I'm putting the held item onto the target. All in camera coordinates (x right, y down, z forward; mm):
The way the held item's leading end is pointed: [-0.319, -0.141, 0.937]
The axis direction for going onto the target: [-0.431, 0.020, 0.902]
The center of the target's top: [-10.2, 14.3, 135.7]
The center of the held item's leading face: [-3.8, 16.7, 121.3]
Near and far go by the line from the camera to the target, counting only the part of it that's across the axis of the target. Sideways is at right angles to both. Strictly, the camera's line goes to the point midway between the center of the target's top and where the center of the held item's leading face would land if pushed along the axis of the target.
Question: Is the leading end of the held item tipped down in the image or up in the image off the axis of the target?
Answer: Up
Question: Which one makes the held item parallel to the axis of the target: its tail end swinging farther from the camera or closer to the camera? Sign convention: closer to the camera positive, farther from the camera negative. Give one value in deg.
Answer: -4
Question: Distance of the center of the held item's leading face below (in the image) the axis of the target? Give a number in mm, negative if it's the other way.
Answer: 2.7
